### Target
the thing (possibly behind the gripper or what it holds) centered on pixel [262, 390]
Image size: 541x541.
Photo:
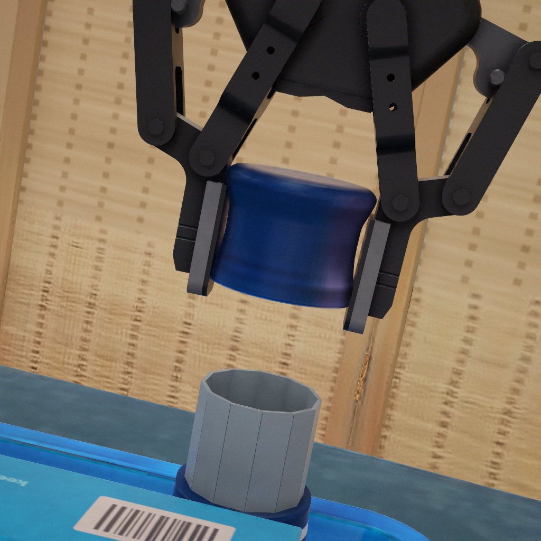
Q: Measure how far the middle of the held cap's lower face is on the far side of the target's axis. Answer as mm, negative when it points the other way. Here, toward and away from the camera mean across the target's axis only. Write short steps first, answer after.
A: Bottom at [280, 289], target at [262, 390]
Gap along the axis ≈ 33.7 mm
Pushed straight on, it lands at [262, 385]
Its miss has a component of 4.7 px away from the camera
Scale that way ≈ 0.98 px/mm
Offset = 4.7 / 0.98 = 4.8 mm
=> 4.8
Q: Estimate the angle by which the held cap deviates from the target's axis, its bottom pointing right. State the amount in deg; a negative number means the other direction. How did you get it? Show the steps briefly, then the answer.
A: Bottom at [280, 289]
30 mm back along its center line: [298, 200]
If it were straight, that would be at [297, 201]
The difference has a component of 1.2 px right
At about 3.08 px/mm, that's 1.2 / 3.08 = 0.4 mm
Its top leans asin(0.4 / 30) = 1° that way, so its bottom points left
=> -1
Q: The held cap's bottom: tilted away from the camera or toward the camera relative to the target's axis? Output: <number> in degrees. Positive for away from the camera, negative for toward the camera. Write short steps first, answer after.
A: If it were straight, the held cap would be seen about 76° from end-on
It's seen about 80° from end-on
Its top leans 80 - 76 = 4° away from the camera, so its bottom points toward the camera
=> -4
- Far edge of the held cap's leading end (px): [282, 279]
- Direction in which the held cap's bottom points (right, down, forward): [-0.19, 0.97, 0.15]
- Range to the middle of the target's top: 40.0 cm
